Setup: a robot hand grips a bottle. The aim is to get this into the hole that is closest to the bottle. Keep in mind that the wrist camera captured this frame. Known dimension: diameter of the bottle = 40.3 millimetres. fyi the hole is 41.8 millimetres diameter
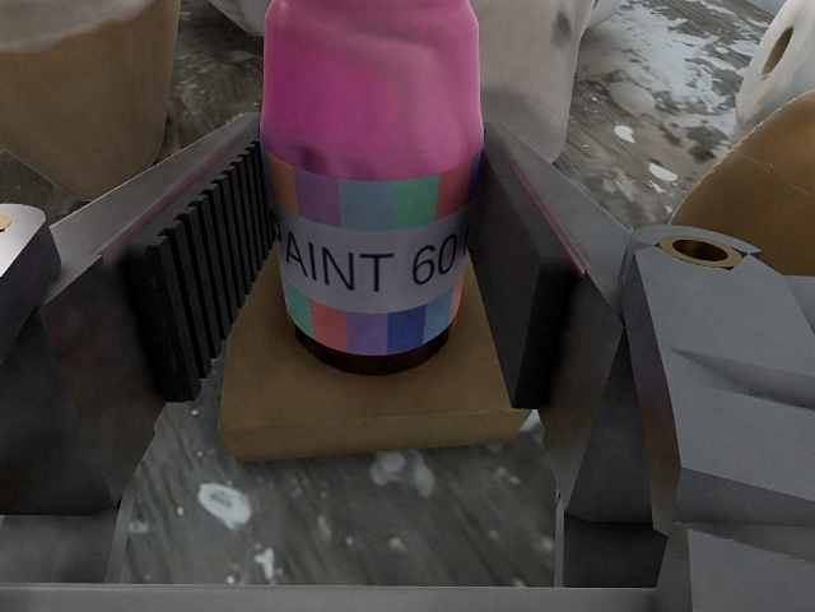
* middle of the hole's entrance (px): [373, 298]
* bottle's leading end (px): [373, 295]
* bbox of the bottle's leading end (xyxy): [288, 245, 456, 358]
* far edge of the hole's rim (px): [375, 235]
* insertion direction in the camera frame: [-0.07, 0.56, 0.82]
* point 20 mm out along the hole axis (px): [374, 245]
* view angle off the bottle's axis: 48 degrees
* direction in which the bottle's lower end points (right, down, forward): [-0.04, 0.73, 0.69]
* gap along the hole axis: 4.9 mm
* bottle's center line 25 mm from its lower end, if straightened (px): [375, 220]
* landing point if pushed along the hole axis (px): [373, 307]
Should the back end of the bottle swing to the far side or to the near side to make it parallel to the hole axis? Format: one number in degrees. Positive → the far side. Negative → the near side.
-12
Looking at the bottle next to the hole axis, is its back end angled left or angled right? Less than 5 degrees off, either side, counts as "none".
none
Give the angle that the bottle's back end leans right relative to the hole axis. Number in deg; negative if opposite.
-1
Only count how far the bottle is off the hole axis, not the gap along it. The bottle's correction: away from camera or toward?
Away from the camera.
